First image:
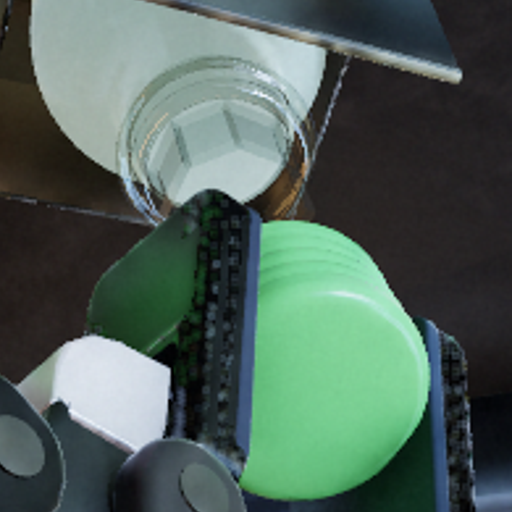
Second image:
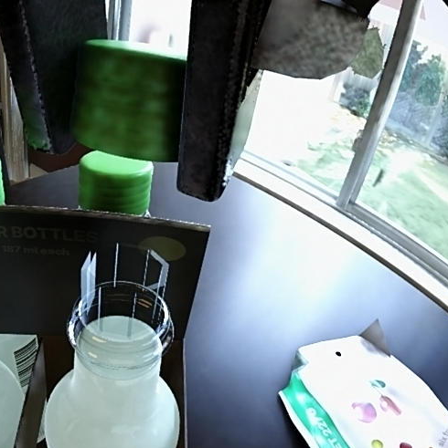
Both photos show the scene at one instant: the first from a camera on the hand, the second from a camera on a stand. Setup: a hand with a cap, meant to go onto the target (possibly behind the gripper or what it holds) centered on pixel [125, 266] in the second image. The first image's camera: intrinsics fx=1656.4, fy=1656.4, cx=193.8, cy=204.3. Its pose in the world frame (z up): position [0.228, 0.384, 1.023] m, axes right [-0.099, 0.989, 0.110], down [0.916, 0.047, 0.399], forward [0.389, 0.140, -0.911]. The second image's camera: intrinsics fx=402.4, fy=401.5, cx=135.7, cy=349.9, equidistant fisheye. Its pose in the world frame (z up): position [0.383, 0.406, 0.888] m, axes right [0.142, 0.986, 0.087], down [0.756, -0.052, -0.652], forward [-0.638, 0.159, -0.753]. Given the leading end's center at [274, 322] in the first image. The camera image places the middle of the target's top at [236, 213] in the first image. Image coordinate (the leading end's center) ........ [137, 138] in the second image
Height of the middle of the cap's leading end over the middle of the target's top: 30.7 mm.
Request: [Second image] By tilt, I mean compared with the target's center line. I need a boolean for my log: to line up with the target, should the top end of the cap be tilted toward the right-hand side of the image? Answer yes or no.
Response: no
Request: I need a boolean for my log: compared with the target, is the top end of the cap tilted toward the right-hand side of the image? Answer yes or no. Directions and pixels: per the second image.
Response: yes
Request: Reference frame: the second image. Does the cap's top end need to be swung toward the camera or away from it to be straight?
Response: The top end needs to be swung toward the camera.
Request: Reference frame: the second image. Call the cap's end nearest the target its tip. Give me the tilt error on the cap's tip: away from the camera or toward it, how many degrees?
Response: Toward the camera, 2°
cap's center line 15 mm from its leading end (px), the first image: [307, 387]
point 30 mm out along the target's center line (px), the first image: [272, 322]
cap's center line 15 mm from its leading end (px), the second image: [151, 62]
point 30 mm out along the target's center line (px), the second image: [137, 142]
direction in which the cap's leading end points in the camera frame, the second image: [-0.16, 0.67, 0.73]
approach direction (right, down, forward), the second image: [-0.09, 0.65, 0.75]
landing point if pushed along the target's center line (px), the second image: [125, 265]
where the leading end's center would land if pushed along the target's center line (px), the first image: [237, 210]
